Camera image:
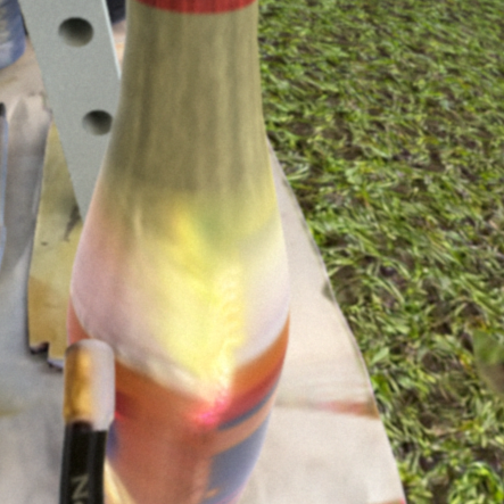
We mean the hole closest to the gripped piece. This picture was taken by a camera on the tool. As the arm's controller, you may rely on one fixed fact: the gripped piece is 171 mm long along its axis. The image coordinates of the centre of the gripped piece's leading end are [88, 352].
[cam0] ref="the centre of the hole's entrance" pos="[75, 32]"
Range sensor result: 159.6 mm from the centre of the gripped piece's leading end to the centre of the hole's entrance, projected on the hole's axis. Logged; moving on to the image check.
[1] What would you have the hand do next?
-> It's lined up and straight, so push it straight in.
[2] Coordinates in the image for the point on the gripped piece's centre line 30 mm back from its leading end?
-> [91, 463]
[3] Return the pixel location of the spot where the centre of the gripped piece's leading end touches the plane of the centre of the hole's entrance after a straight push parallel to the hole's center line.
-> [75, 33]
